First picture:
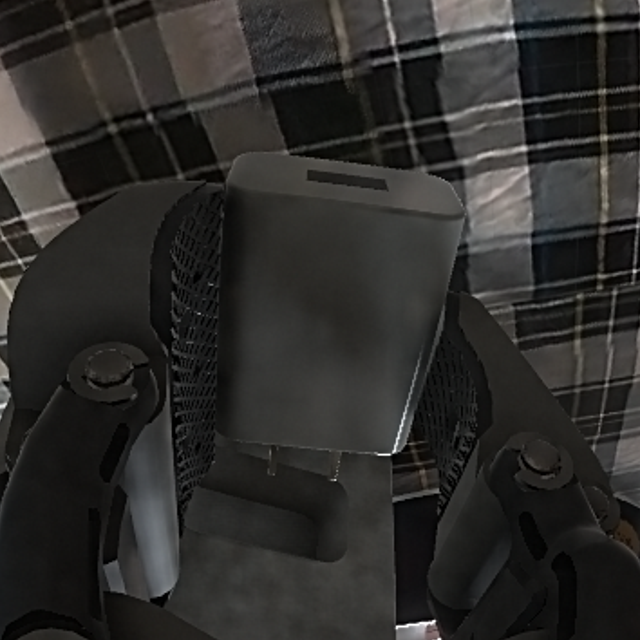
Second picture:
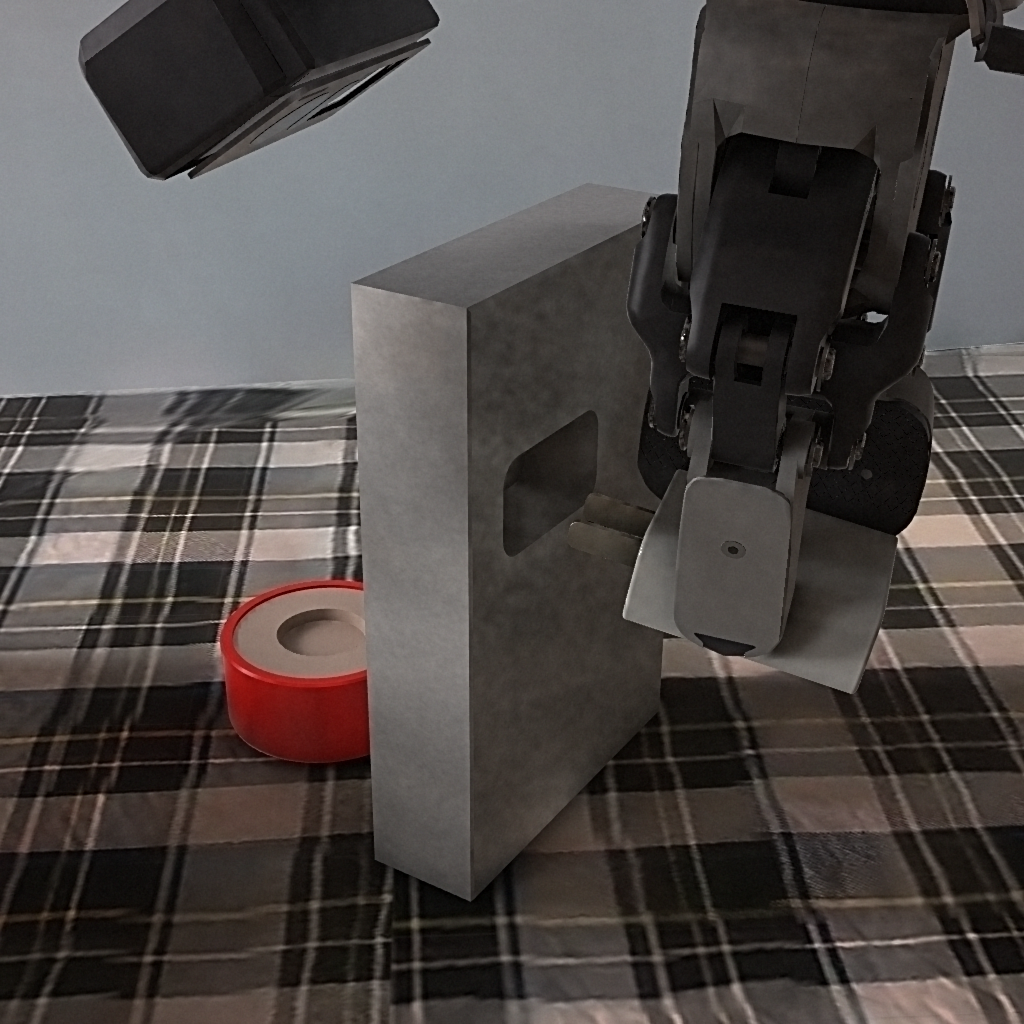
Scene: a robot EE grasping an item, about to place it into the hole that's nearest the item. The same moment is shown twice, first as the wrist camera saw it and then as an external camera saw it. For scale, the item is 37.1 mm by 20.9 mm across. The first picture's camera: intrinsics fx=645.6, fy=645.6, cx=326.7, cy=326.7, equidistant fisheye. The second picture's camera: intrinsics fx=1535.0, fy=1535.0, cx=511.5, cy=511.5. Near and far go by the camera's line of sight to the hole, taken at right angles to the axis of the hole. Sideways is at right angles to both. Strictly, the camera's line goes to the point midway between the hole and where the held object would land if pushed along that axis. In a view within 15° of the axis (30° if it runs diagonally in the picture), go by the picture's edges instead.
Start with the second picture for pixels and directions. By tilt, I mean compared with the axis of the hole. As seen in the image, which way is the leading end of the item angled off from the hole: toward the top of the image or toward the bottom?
top
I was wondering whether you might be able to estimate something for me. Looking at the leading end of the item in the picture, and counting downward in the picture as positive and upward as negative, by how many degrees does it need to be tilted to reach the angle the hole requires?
+2°
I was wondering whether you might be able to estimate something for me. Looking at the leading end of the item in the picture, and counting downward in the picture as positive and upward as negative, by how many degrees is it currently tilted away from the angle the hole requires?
-2°
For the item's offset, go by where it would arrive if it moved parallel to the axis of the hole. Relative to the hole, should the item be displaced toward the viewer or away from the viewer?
Away from the viewer
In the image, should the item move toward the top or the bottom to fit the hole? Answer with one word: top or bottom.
top
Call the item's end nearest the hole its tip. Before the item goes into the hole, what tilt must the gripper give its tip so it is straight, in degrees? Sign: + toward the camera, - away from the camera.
-19°
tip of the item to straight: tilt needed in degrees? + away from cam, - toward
+19°
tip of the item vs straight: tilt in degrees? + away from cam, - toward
-19°
